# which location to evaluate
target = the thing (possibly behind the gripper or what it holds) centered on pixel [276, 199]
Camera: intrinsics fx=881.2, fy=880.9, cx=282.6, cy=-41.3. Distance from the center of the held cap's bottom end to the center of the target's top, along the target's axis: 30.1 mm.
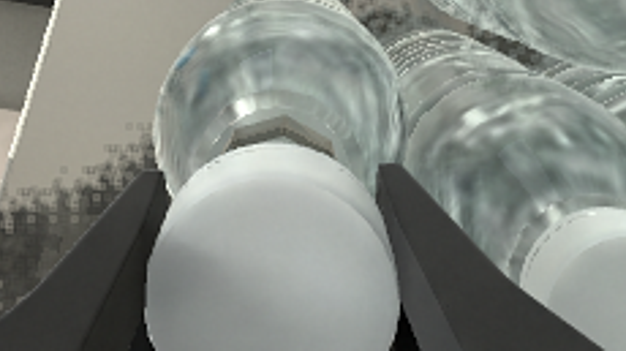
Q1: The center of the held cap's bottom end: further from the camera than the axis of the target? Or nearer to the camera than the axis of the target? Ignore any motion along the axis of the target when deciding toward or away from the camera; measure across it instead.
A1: Nearer
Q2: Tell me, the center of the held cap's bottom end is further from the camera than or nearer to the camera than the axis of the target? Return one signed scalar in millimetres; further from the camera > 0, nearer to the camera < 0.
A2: -1.5
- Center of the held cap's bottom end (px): (274, 255)
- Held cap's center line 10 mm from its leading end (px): (272, 288)
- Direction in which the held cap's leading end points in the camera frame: [0.01, -0.04, 1.00]
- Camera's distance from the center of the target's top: 14.4 cm
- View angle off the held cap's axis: 21 deg
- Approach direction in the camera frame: [0.01, -0.01, 1.00]
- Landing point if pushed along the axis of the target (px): (278, 189)
